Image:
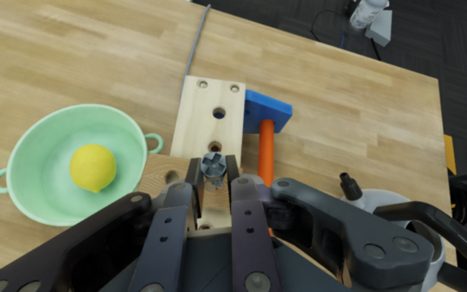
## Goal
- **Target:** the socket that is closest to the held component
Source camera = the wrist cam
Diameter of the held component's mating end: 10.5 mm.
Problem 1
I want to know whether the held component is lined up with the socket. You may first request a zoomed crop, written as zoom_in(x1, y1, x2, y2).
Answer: zoom_in(160, 130, 260, 230)
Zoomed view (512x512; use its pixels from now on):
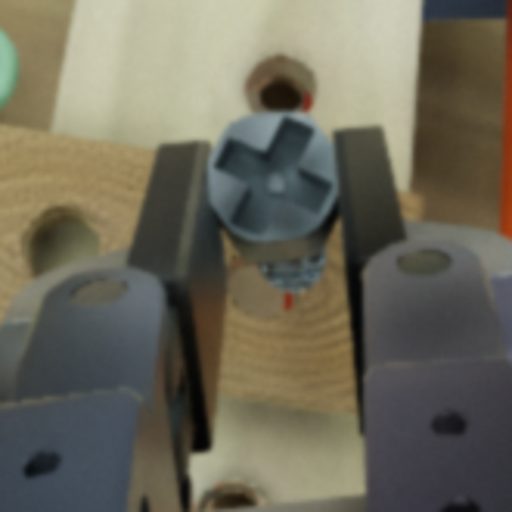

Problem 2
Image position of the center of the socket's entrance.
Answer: (265, 279)

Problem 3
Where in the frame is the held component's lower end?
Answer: (294, 268)

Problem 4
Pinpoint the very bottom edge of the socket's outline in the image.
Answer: (264, 317)

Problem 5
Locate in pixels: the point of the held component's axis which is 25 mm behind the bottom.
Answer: (286, 230)

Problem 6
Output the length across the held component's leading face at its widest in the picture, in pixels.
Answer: 50 px

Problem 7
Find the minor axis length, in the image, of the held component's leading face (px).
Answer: 49 px

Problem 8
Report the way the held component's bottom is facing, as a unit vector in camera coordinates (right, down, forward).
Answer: [-0.01, 0.38, 0.93]

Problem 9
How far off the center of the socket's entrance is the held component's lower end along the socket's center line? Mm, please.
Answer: Can't tell exactly when looking along the axis: probably 0 to 21 mm. A side view would help.

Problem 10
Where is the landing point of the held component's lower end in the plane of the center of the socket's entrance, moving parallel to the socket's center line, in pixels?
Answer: (291, 282)

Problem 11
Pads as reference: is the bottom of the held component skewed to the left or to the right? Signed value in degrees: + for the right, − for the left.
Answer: 0

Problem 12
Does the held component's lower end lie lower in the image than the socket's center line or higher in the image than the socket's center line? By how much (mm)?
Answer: Lower, 0.4 mm

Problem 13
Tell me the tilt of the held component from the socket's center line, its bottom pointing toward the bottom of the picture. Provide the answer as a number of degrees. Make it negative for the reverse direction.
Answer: 0

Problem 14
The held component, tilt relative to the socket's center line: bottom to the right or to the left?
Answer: Right

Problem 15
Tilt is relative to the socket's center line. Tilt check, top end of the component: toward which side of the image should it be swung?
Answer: Right

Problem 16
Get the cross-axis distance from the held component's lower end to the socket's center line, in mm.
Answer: 4.6 mm
